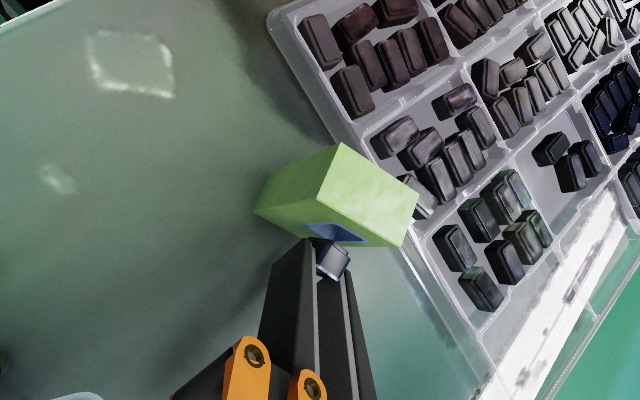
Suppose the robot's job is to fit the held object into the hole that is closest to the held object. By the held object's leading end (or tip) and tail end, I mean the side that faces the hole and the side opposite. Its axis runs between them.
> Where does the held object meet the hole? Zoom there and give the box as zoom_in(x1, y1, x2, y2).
zoom_in(270, 170, 390, 290)
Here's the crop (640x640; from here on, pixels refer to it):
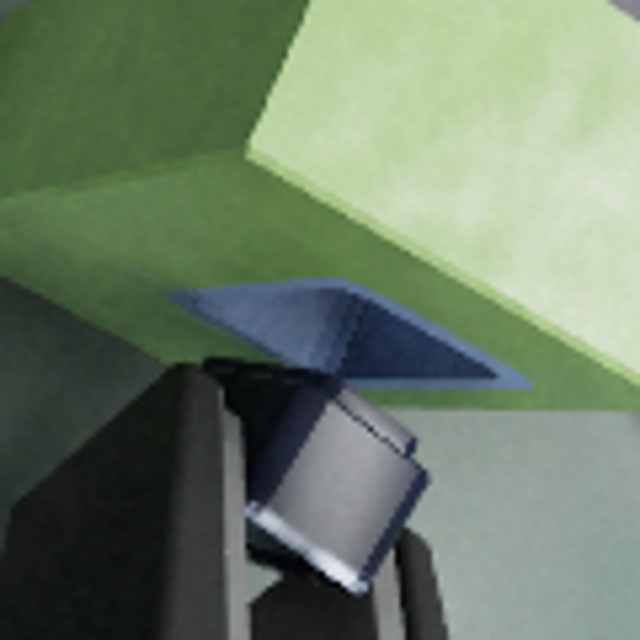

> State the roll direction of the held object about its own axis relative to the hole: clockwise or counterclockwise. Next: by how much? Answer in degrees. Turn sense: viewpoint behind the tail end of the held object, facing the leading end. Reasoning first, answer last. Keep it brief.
Across its leading end, its midline runs from (262, 360) to (354, 430)
Matched to the hole, that would run from (261, 360) to (355, 431)
So it's rolled about 2° clockwise
=> 2 deg clockwise

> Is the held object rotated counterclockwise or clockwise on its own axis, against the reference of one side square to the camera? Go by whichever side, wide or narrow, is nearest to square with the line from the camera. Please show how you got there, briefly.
Across its leading end, its midline runs from (262, 360) to (354, 430)
Square to the camera, that would run from (254, 362) to (364, 429)
So it's rolled about 26° clockwise
=> Clockwise

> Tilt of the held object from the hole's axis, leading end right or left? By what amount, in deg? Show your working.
Leading end at (309, 396)
10 mm back along its center line: (246, 498)
If it were straight, that would be at (263, 507)
The difference has a component of 18.1 px left
At about 12.23 px/mm, that's 18.1 / 12.23 = 1.5 mm
Its tail end leans asin(1.5 / 10) = 9° that way, so its leading end points right
=> 9 deg right

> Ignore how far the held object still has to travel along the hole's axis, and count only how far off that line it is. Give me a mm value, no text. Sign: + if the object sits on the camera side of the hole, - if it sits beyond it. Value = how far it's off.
-6.2
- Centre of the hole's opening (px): (337, 337)
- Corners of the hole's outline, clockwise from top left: (182, 299), (346, 286), (511, 380), (330, 380)
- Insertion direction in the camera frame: [0.38, -0.88, 0.29]
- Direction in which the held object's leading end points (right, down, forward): [0.51, -0.81, 0.28]
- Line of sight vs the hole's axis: 77 deg
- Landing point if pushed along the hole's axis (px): (327, 351)
